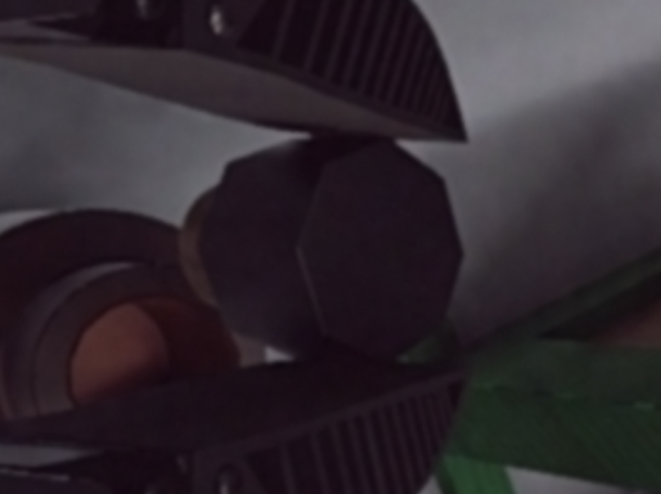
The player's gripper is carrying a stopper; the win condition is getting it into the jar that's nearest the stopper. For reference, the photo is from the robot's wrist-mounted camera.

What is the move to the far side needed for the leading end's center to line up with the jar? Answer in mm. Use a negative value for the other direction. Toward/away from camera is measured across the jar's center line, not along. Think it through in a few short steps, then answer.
Leading end at (235, 246), jar at (157, 372)
Gap along the axis ≈ 17.1 mm
Pushed straight in, it lands at (185, 246)
Its miss has a component of 15.4 px to the far side
Scale that way ≈ 6.84 px/mm
Offset = 15.4 / 6.84 = 2.3 mm
So: -2.3

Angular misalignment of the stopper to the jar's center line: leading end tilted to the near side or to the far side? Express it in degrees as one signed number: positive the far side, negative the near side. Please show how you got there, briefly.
Leading end at (235, 246)
20 mm back along its center line: (339, 249)
If it were straight, that would be at (301, 247)
The difference has a component of 41.3 px to the far side
At about 6.94 px/mm, that's 41.3 / 6.94 = 6.0 mm
Its tail end leans asin(6.0 / 20) = 17° that way, so its leading end points to the near side
So: -17
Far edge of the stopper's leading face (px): (289, 254)
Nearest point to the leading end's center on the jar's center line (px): (206, 380)
